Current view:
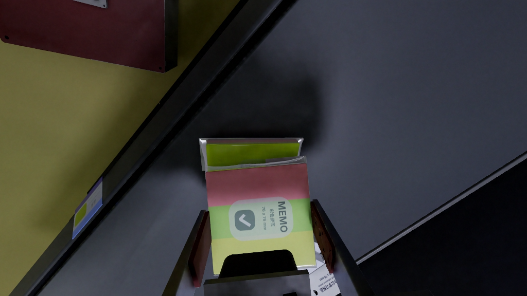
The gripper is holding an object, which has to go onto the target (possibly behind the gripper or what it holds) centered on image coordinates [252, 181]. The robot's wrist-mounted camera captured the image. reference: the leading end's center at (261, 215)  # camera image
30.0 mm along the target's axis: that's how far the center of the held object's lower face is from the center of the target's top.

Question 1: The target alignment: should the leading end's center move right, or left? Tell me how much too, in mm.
2 mm left
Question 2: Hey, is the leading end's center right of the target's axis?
yes
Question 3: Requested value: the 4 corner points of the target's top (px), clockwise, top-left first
(204, 144), (301, 142), (288, 209), (210, 215)
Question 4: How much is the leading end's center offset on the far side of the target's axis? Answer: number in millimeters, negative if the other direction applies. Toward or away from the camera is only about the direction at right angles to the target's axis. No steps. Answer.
11
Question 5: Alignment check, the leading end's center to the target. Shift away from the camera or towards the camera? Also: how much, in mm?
11 mm towards
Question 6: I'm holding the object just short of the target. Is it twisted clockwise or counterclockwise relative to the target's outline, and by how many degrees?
Counterclockwise, 7 degrees.
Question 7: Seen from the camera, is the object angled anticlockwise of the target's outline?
Yes
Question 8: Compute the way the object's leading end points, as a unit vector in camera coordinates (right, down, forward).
[0.00, 0.02, 1.00]
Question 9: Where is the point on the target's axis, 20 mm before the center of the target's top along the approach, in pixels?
(255, 197)
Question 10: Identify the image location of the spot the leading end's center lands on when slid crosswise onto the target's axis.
(257, 206)
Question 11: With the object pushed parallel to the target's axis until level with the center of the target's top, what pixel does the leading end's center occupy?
(256, 190)
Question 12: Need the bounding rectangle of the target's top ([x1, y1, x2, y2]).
[204, 142, 301, 215]
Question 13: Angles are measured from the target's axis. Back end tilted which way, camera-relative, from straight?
Toward the camera.
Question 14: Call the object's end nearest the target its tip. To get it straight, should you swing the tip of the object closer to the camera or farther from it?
closer
